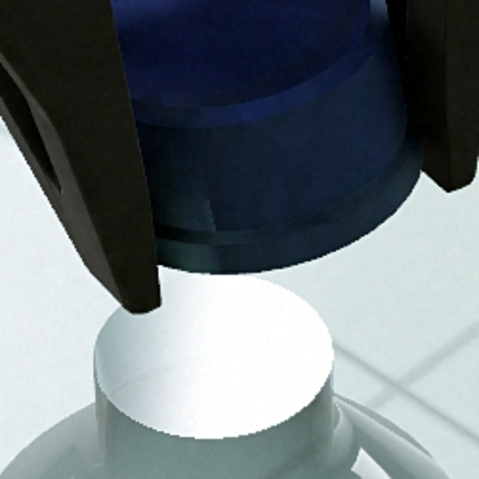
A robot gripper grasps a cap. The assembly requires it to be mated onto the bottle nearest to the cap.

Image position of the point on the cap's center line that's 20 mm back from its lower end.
(229, 23)
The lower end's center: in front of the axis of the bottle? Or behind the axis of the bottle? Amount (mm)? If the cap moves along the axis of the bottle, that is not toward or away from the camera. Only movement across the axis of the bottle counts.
Behind, 10.5 mm
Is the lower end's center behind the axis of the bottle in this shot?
Yes
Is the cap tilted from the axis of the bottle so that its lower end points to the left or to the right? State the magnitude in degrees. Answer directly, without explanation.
Right, 9 degrees
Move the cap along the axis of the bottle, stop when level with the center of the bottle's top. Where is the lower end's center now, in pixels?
(265, 287)
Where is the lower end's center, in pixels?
(262, 175)
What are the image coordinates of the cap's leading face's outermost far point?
(261, 82)
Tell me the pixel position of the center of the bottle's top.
(213, 354)
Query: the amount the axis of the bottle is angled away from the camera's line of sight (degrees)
47 degrees
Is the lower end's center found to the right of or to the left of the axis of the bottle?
Right
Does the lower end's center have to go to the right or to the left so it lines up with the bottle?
Left
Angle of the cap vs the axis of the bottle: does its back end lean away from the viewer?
Yes
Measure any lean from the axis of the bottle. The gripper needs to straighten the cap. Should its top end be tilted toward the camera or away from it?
toward
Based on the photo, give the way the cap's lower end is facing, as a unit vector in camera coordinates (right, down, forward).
[0.13, 0.79, 0.60]
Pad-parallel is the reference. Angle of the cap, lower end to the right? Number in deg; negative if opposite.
1
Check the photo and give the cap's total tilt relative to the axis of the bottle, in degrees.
11 degrees
